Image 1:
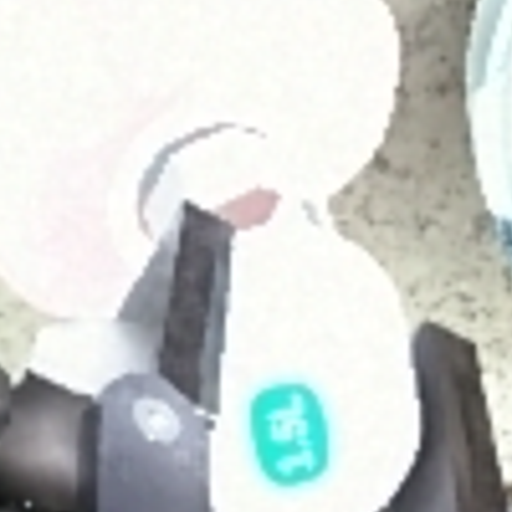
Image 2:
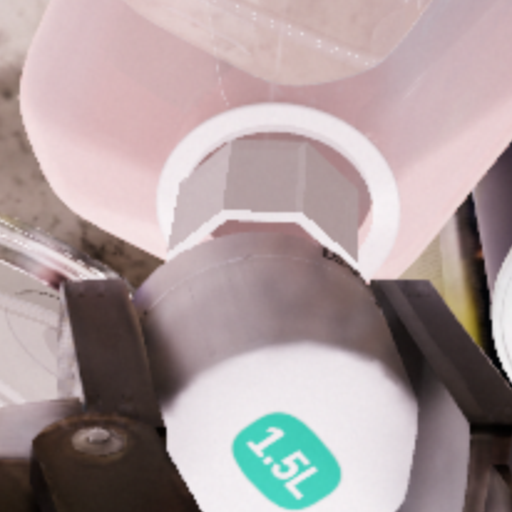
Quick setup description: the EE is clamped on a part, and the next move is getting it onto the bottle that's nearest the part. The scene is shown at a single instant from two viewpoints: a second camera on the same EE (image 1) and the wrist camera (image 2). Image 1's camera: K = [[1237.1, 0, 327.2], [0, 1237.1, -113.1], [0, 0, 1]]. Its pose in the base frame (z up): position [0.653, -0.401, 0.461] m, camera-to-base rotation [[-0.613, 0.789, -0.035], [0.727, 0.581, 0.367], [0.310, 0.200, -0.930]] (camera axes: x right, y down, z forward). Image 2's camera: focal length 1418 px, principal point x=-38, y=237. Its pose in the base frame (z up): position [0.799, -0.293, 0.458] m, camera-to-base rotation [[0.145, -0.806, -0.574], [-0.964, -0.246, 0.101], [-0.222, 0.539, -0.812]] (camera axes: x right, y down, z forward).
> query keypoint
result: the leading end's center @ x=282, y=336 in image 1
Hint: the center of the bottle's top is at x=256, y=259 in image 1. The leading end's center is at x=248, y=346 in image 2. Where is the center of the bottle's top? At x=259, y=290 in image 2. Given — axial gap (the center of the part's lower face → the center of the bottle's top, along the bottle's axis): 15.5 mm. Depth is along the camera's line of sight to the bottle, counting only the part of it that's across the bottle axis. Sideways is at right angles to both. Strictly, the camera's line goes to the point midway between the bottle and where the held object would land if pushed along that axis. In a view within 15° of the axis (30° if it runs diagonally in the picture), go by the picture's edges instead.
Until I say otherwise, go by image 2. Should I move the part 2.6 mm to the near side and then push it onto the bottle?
No. That move goes the wrong way. Swing the part's rear end 13° left and 5° to the far side, pivoting on its leading end. Move the part 2.6 mm to the far side. Then push it straight on.
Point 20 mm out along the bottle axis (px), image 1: x=296, y=335
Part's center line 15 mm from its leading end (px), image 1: x=286, y=403
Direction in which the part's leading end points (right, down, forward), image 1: [-0.07, -0.17, 0.98]
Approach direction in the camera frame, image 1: [-0.31, -0.20, 0.93]
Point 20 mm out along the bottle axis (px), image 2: x=251, y=388
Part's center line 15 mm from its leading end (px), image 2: x=273, y=420
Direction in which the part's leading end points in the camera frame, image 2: [0.00, -0.47, 0.88]
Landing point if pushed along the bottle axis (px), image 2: x=255, y=273
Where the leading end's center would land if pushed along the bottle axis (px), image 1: x=252, y=277
